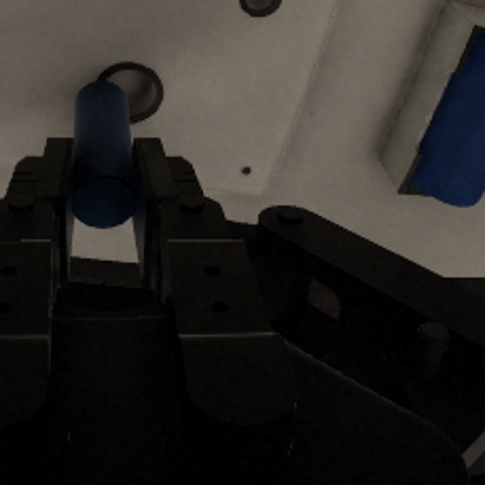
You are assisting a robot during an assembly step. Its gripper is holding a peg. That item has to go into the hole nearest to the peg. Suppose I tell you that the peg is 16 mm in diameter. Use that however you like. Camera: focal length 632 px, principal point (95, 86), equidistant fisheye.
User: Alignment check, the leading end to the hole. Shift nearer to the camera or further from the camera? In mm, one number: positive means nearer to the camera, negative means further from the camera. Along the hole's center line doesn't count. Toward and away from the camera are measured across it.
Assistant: 2

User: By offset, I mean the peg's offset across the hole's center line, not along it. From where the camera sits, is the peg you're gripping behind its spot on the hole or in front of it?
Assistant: Behind

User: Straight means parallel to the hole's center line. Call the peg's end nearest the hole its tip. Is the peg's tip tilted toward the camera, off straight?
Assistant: No.

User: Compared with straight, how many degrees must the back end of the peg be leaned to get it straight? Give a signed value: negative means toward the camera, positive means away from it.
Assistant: +4°
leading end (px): (101, 103)
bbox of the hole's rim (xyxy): [99, 69, 156, 117]
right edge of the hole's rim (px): (156, 92)
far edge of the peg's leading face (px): (103, 126)
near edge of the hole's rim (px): (126, 69)
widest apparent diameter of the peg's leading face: 53 px
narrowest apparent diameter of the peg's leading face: 46 px
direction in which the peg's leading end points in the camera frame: [0.00, -0.45, 0.89]
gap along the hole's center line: 1 mm
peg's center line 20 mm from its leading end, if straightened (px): (102, 141)
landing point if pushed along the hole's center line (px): (101, 101)
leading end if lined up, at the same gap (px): (128, 96)
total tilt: 4 deg
